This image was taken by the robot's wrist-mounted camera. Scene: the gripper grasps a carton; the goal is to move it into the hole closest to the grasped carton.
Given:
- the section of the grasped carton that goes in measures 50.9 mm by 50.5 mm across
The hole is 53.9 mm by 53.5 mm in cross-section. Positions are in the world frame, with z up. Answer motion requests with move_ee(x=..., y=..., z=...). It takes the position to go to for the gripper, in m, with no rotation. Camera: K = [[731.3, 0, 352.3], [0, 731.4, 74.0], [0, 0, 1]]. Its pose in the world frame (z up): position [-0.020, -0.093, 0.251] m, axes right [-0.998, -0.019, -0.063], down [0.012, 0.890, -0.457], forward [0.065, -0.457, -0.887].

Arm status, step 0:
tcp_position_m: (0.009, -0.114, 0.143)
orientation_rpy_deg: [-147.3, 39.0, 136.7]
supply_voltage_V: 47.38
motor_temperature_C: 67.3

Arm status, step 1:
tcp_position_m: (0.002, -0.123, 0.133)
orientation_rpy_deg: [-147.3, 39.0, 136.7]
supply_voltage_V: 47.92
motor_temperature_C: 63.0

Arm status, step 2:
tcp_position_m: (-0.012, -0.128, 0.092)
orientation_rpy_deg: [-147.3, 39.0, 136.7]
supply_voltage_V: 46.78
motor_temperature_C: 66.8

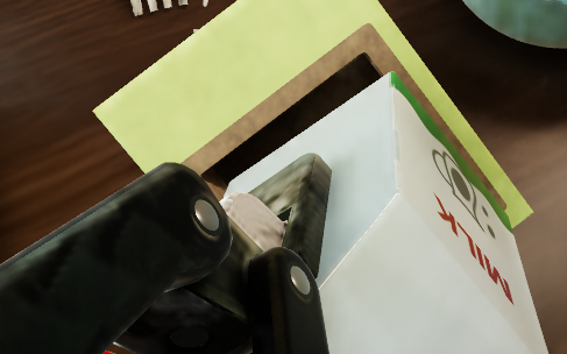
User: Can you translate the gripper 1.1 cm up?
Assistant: move_ee(x=-0.012, y=-0.128, z=0.103)
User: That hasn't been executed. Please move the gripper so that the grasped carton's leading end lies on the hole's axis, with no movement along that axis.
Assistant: move_ee(x=-0.006, y=-0.127, z=0.092)
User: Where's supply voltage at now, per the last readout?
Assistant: 46.78 V
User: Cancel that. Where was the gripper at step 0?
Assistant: (0.009, -0.114, 0.143)
